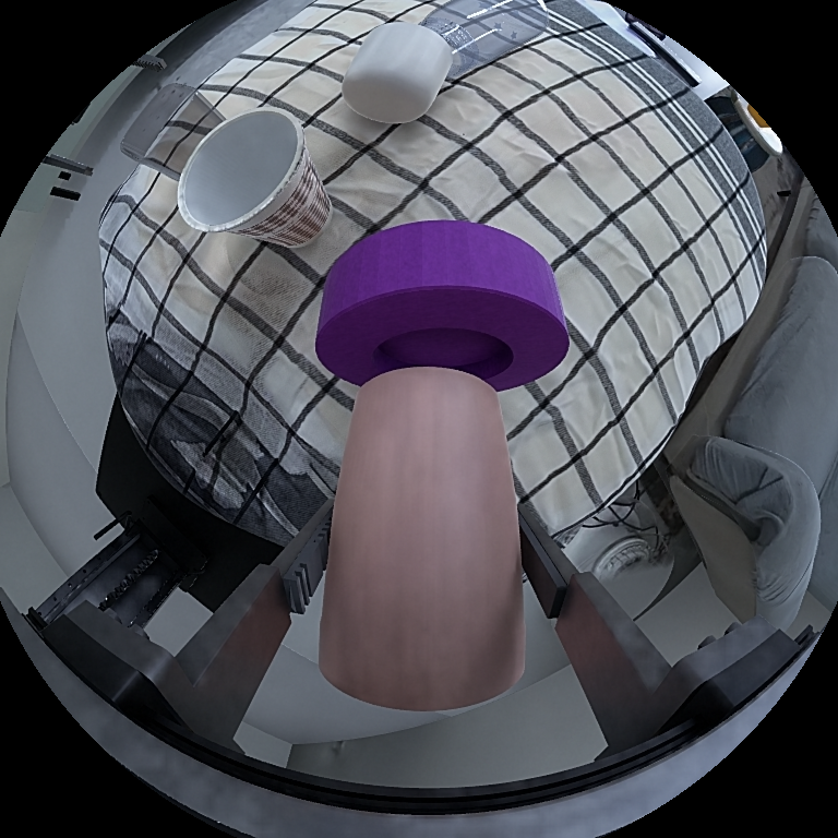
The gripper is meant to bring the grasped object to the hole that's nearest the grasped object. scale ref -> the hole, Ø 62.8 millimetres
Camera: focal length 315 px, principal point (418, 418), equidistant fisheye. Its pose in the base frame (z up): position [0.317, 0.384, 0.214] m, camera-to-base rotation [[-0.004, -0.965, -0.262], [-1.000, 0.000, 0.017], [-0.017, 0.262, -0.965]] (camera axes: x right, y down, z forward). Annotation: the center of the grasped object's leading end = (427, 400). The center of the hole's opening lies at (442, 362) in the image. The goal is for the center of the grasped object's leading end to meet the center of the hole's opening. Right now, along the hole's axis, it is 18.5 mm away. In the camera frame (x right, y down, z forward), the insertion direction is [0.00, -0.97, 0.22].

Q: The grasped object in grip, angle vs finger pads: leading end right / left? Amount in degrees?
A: 0°
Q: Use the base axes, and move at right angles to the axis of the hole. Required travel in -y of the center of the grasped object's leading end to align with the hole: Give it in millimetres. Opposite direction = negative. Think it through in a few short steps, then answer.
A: Move right ≈ 6.6 mm, along [0.02, -1.00, 0.03]
Move away from the camera ≈ 3.7 mm, along [-0.47, -0.04, -0.88]
y: 6.6 × -1.0 + 3.7 × -0.04 = -6.7 mm
Answer: 6.7
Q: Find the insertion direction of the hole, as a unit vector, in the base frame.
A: [0.88, 0.00, -0.47]
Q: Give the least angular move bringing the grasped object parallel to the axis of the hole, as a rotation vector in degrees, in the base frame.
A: [0, -8, 1]
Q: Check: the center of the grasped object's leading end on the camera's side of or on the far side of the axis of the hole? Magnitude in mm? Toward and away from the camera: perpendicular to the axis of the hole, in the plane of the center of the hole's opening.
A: 3.7 mm to the camera's side
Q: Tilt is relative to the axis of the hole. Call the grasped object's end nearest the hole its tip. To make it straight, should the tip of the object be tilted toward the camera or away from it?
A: The tip should be tilted 8° toward the camera.
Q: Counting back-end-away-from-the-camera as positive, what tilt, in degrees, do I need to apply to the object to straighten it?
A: 8 degrees
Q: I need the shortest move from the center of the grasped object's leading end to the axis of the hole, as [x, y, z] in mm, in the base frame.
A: [-1.6, -6.8, -3.0]
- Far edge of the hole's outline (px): (441, 385)
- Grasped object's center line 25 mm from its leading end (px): (426, 459)
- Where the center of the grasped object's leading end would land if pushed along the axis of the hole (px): (427, 359)
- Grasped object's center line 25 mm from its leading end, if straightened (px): (427, 461)
